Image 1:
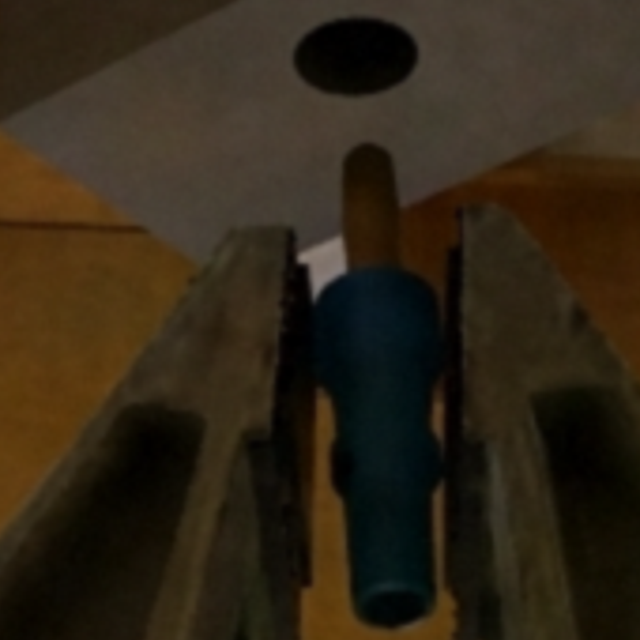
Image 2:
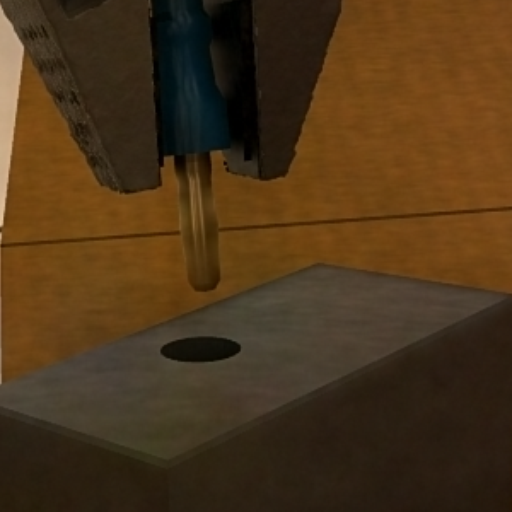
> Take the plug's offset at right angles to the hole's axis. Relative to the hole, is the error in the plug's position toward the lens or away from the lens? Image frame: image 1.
Away from the lens

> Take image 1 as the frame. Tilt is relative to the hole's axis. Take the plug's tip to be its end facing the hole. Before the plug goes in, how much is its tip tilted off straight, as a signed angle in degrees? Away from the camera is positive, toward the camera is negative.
+10°

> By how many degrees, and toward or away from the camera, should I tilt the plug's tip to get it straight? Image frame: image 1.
10 degrees, toward the camera.
